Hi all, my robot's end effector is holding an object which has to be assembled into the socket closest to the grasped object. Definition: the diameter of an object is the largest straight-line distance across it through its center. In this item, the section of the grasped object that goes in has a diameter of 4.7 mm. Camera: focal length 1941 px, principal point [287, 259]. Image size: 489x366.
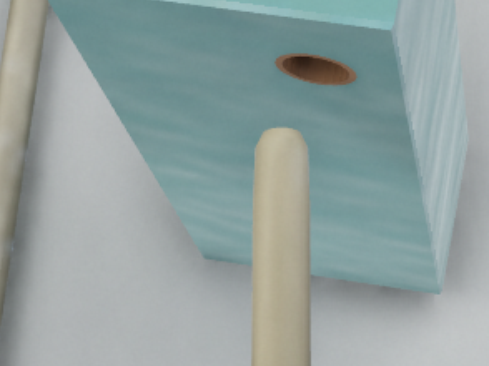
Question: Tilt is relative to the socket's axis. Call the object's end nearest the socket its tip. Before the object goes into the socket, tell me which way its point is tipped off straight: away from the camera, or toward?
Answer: Away
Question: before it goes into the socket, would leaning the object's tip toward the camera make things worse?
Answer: no
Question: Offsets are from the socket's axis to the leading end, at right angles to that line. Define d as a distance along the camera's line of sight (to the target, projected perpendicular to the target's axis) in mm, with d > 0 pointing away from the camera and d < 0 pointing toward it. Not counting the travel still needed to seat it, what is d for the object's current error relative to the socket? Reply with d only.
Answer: -2.7
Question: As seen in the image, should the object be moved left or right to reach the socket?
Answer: Right
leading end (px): [281, 135]
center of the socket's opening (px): [315, 69]
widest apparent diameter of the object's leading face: 53 px
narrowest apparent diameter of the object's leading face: 20 px
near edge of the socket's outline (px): [318, 58]
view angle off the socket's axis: 70.3°
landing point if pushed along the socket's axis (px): [297, 55]
